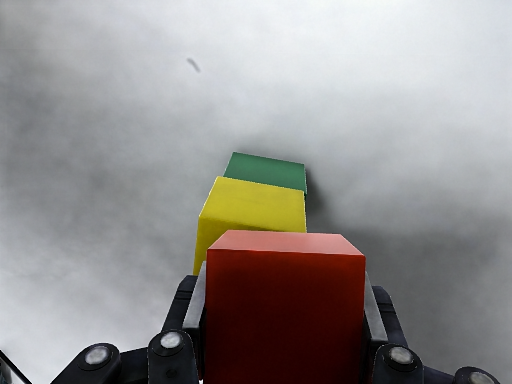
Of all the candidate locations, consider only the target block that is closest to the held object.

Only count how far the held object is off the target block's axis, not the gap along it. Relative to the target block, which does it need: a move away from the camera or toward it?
away
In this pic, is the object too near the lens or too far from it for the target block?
Too near
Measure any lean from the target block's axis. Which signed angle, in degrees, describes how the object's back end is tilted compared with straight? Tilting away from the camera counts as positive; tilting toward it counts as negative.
-23°
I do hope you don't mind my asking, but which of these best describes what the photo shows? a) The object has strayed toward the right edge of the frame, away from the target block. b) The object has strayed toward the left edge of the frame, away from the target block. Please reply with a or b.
a
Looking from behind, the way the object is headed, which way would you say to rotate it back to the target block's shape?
Clockwise.
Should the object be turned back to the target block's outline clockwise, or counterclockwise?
clockwise
